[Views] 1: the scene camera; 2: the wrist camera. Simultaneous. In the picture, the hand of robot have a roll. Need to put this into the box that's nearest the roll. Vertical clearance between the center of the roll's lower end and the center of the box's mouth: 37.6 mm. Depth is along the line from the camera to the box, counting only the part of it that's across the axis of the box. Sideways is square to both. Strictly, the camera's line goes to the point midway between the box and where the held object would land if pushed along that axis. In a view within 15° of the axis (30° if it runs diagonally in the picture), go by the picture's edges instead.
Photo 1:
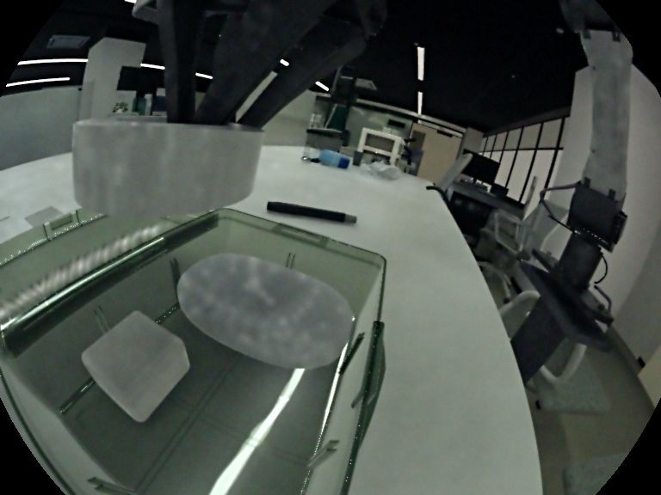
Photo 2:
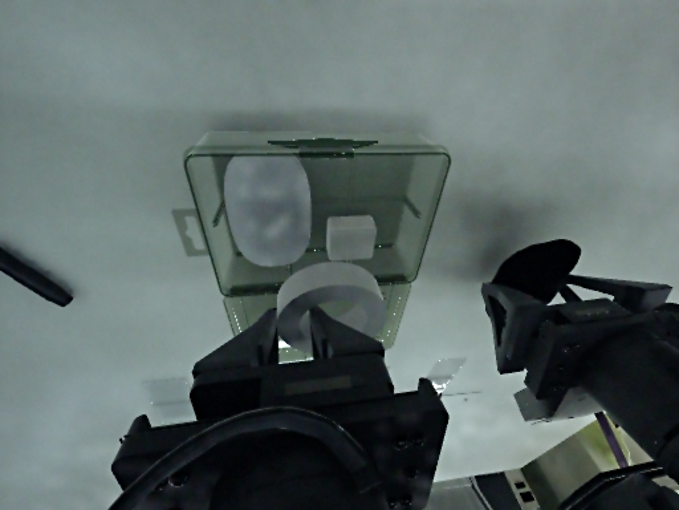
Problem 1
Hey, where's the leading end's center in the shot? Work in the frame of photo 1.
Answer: (166, 180)
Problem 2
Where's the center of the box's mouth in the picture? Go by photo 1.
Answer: (220, 297)
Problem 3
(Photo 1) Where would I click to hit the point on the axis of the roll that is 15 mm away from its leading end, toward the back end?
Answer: (170, 137)
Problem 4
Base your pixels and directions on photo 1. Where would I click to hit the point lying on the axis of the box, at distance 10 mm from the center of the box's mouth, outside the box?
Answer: (219, 274)
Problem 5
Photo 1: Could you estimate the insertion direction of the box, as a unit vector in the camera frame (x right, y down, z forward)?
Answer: [-0.22, 0.88, 0.42]
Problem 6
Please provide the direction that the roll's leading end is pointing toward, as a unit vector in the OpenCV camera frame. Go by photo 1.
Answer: [-0.27, 0.86, 0.43]
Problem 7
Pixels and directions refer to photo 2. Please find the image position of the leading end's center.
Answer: (329, 298)
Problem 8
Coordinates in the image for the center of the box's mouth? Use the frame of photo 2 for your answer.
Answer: (324, 233)
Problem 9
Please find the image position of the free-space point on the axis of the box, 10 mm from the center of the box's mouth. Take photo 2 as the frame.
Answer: (326, 241)
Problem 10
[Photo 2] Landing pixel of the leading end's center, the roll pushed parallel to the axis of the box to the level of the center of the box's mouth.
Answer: (322, 262)
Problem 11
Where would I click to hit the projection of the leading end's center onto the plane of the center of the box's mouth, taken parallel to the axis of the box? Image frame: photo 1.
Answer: (171, 271)
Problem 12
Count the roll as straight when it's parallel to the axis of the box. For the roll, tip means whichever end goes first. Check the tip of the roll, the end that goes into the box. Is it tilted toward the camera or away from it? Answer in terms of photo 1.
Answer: Away from it
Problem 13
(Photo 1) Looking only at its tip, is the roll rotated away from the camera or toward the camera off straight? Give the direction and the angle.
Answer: Away from the camera, 1.9°
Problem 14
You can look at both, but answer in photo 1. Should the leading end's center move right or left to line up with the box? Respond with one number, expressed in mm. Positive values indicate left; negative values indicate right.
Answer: -18.4
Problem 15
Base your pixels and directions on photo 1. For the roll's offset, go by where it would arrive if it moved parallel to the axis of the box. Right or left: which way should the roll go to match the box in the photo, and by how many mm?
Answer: Right, 18.4 mm
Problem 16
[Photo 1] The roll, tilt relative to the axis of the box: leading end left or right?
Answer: Left
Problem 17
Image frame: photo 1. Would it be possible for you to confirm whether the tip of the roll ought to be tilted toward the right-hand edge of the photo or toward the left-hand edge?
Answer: It ought to be tilted toward the right-hand edge.
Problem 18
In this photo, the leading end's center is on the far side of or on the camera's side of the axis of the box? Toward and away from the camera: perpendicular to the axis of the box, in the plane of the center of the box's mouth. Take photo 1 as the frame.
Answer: Far side
